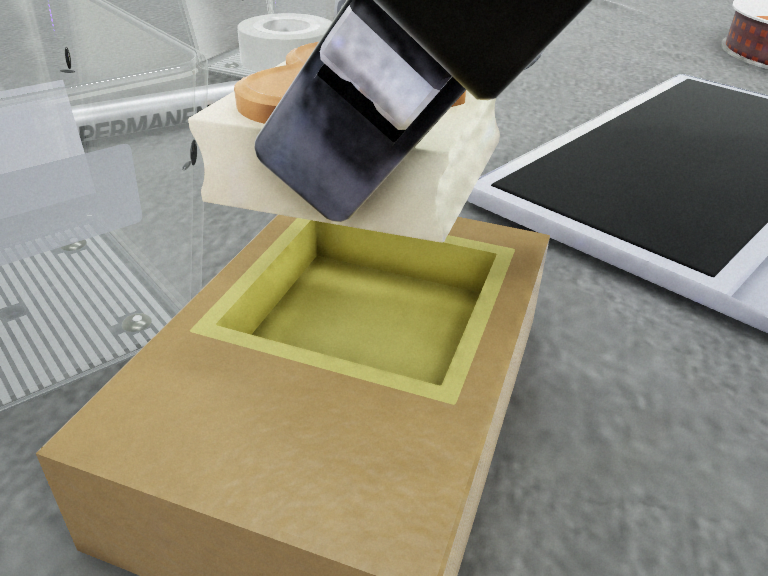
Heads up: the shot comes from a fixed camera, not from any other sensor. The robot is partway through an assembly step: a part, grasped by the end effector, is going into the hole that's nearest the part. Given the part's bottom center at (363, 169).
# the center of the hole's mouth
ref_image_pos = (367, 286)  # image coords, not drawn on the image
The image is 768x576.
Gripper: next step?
Move the part 1.2 mm right and 6.6 mm closer to the camera. Then guide it straight in.
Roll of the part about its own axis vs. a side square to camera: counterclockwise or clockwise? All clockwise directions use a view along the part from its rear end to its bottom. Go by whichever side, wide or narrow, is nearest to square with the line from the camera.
clockwise
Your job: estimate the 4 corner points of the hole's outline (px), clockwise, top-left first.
(315, 215), (497, 253), (441, 386), (214, 324)
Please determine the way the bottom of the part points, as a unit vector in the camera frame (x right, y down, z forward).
[0.00, 0.83, 0.56]
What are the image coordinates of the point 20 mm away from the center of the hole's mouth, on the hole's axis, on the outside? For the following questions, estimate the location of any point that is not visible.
(368, 213)
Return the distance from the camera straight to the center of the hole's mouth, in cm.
15.8 cm
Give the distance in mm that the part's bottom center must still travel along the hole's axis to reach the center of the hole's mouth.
27.3 mm
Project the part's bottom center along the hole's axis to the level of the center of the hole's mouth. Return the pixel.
(362, 270)
